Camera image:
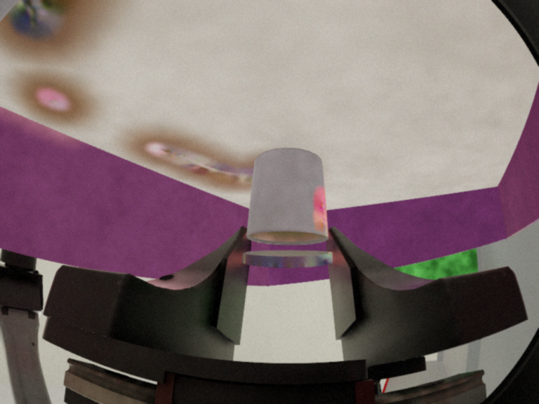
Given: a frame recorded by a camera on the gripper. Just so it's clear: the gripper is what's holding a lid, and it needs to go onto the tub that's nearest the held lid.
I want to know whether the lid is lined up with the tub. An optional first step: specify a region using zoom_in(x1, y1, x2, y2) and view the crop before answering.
zoom_in(200, 160, 350, 310)
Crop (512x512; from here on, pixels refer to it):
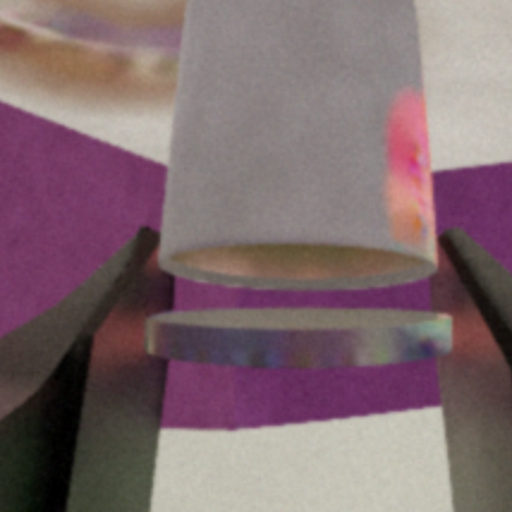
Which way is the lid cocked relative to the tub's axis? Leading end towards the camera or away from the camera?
Towards
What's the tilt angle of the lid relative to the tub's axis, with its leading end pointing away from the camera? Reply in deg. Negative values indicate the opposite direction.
-10.5
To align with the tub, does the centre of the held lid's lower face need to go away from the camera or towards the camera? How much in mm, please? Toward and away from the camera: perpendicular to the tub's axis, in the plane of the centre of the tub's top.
Can't tell exactly from this view: probably between 2.0 mm towards and 8.0 mm away. I'd look again from closer, or from another side.
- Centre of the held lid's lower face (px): (297, 317)
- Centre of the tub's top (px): (297, 270)
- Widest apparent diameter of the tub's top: 178 px
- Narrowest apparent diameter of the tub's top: 30 px
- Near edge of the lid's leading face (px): (298, 330)
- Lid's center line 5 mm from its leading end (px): (297, 349)
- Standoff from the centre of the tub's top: 7.4 mm
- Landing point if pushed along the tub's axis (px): (298, 270)
